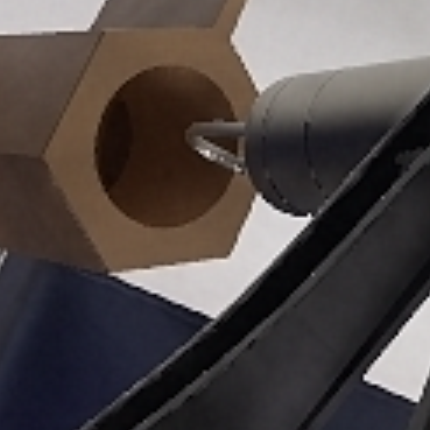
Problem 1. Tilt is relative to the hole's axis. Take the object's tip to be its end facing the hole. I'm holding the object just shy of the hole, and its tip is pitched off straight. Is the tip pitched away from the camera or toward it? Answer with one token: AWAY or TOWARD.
TOWARD

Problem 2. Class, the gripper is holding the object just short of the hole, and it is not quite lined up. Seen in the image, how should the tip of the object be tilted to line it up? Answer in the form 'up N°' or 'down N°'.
up 6°

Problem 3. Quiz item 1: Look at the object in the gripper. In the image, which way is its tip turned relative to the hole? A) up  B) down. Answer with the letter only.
B
